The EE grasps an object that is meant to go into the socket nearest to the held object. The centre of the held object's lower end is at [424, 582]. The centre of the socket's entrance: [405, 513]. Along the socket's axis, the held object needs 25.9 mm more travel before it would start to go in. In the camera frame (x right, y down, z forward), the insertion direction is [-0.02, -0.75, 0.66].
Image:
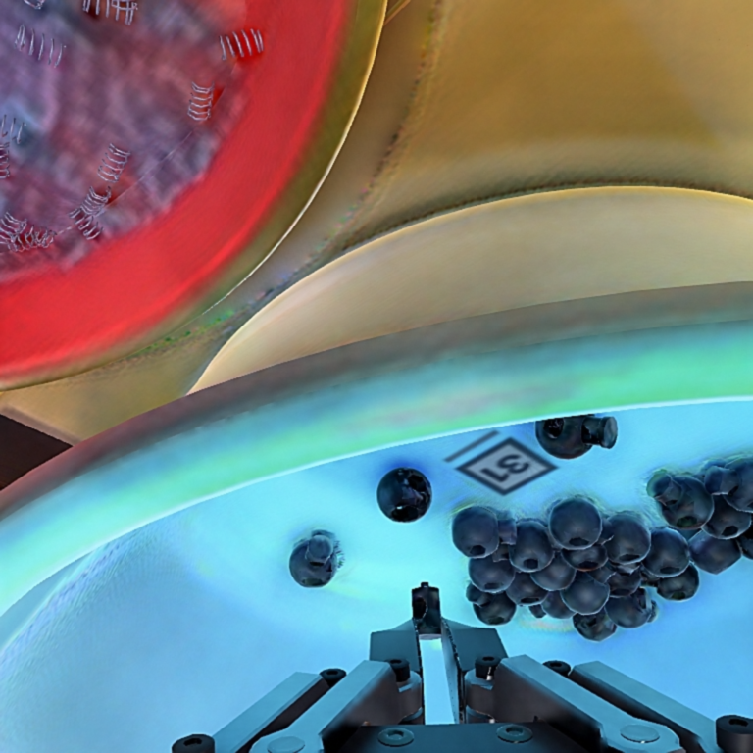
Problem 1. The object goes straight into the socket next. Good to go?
Not yet. Swing the object's back end 11.8 deg closer to the camera, pivoting on its leading end. Shift the object 4.6 mm left and 3.7 mm farther from the camera. Then push it straight in.
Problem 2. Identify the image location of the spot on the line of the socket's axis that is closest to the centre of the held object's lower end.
[409, 589]
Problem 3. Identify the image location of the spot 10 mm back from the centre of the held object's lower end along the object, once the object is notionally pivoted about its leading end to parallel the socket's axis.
[426, 615]
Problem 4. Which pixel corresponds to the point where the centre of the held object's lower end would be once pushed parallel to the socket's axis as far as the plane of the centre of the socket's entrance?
[419, 506]
